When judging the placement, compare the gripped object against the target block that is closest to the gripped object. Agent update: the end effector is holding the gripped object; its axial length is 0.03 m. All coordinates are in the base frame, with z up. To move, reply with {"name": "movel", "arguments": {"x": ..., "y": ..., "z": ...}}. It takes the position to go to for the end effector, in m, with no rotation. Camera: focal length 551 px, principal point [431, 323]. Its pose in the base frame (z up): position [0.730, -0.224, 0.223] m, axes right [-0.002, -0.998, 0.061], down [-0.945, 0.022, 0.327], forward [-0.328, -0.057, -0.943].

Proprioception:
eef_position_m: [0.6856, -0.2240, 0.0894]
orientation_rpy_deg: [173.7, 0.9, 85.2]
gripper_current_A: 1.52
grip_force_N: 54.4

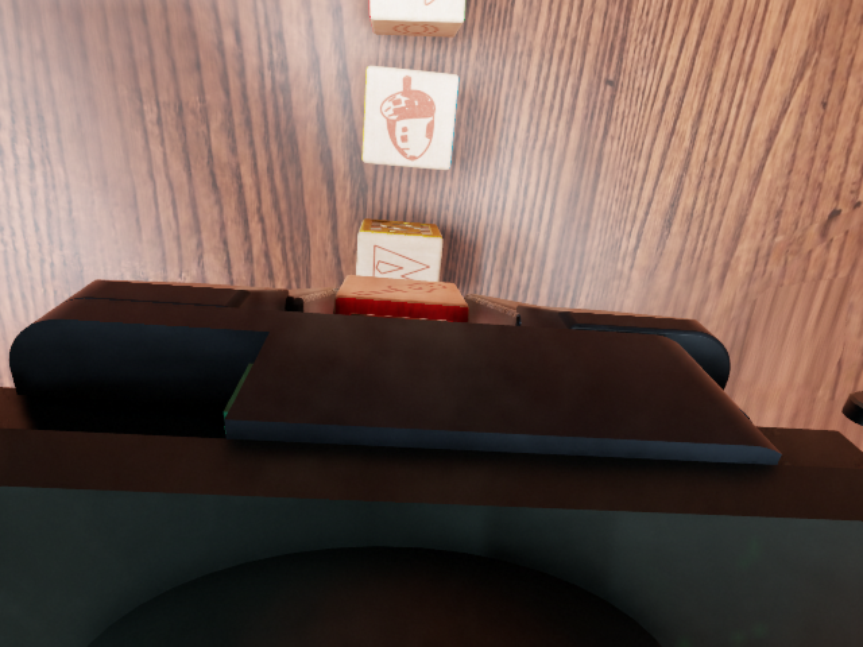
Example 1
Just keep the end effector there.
{"name": "movel", "arguments": {"x": 0.6856, "y": -0.2240, "z": 0.0894}}

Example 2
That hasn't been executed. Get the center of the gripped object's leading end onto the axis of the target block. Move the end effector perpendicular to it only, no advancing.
{"name": "movel", "arguments": {"x": 0.6893, "y": -0.2245, "z": 0.0894}}

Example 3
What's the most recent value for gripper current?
1.52 A
